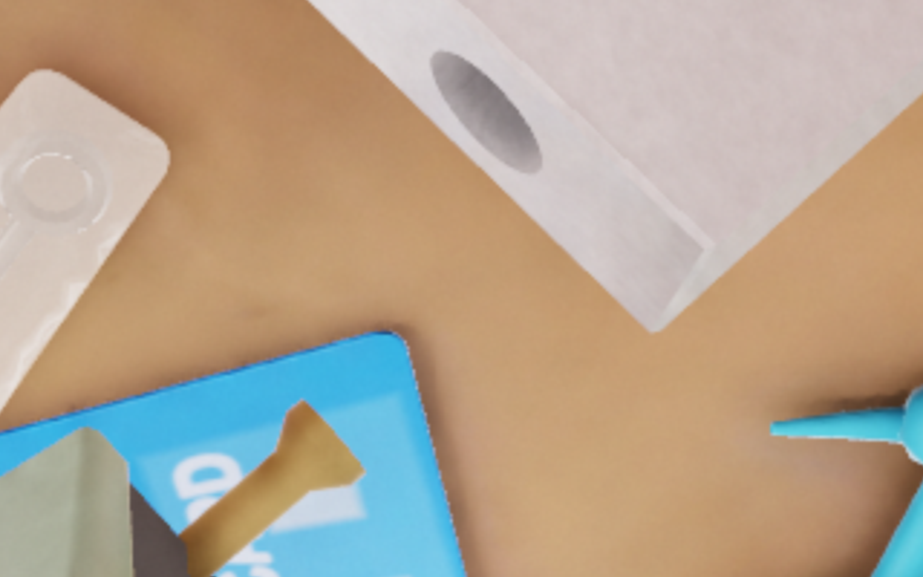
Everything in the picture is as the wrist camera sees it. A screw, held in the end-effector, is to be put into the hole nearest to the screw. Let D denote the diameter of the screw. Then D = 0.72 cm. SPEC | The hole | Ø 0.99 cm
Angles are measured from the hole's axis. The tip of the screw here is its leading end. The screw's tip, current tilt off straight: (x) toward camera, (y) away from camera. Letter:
x
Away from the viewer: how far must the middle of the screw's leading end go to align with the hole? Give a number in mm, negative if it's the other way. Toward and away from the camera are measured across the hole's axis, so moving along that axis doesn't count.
-19.1
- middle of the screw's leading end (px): (333, 436)
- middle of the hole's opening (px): (485, 113)
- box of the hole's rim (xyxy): [430, 50, 542, 174]
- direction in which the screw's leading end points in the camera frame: [0.76, -0.65, -0.02]
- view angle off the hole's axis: 72°
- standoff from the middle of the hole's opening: 18.0 mm
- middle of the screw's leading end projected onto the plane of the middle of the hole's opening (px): (514, 272)
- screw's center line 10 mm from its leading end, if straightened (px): (232, 527)
